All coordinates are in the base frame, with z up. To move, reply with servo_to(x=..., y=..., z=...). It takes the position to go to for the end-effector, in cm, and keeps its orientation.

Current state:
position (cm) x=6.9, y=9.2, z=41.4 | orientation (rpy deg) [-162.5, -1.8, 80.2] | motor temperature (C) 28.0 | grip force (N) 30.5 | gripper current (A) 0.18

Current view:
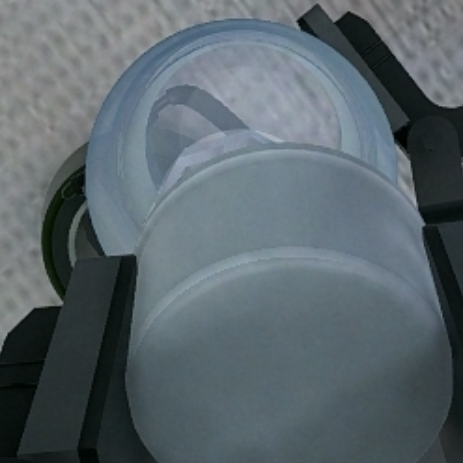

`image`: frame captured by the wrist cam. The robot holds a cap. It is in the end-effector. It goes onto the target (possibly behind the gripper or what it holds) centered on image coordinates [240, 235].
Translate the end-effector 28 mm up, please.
servo_to(x=6.9, y=9.2, z=44.2)
